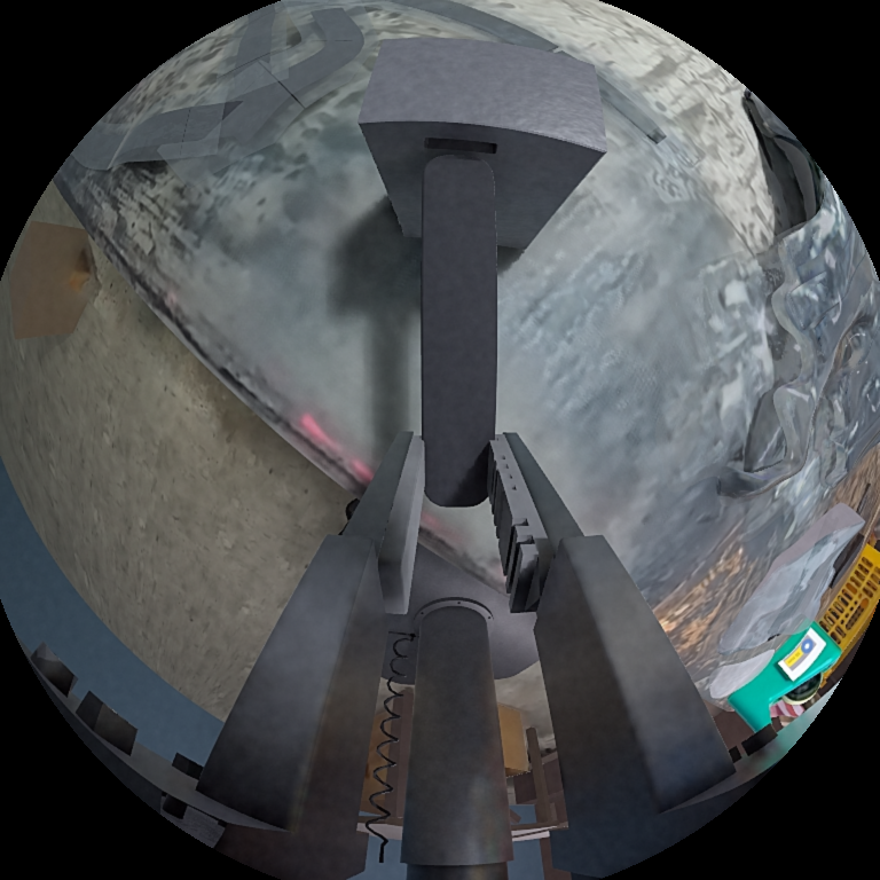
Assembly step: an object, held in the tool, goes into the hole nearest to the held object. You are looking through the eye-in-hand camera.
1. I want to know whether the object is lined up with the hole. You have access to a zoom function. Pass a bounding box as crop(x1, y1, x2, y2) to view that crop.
crop(270, 60, 570, 360)
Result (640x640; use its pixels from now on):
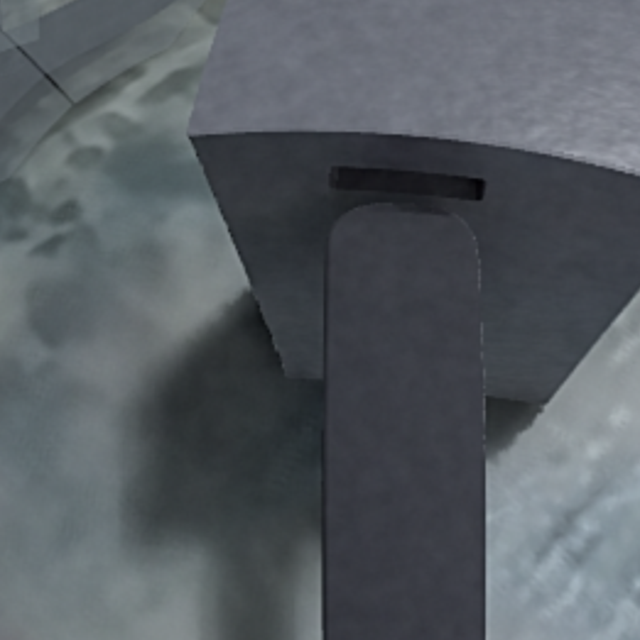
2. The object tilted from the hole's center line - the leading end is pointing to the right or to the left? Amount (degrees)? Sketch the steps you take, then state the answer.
Leading end at (400, 211)
50 mm back along its center line: (402, 615)
If it were straight, that would be at (360, 613)
The difference has a component of 42.0 px to the right
At about 9.48 px/mm, that's 42.0 / 9.48 = 4.4 mm
Its back end leans asin(4.4 / 50) = 5° that way, so its leading end points to the left
Answer: Left, 5°
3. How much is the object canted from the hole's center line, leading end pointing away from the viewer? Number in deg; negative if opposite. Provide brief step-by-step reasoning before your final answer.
If it were straight, the object would be seen about 56° from end-on
It's seen about 54° from end-on
Its back end leans 56 - 54 = 2° toward the viewer, so its leading end points away from the viewer
Answer: +2
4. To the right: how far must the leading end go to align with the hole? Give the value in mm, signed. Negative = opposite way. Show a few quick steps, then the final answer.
Leading end at (400, 211), hole at (406, 182)
Gap along the axis ≈ 3.4 mm
Pushed straight in, it lands at (403, 190)
Its miss has a component of 2.3 px to the left
Scale that way ≈ 8.71 px/mm
Offset = 2.3 / 8.71 = 0.3 mm
Answer: +0.3
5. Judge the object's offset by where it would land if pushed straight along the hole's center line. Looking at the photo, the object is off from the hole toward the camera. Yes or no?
No
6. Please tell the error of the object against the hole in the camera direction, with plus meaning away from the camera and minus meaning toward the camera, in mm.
+1.9 mm
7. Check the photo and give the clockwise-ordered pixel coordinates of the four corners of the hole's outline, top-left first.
(325, 166), (488, 180), (482, 202), (328, 189)
